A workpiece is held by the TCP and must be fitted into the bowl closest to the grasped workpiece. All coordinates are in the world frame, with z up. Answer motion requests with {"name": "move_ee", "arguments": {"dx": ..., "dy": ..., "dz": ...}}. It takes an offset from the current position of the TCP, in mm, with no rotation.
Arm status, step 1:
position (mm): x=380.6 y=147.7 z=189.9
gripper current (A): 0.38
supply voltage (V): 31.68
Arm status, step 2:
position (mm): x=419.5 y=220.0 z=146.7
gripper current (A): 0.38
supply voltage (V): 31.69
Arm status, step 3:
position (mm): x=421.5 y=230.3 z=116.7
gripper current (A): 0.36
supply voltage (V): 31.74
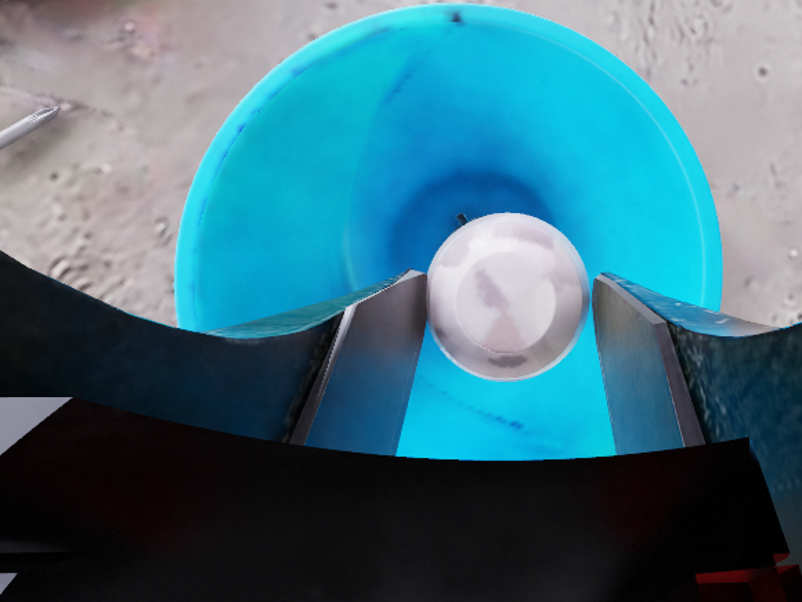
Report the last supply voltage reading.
31.74 V
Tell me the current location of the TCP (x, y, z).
x=421.5 y=230.3 z=116.7
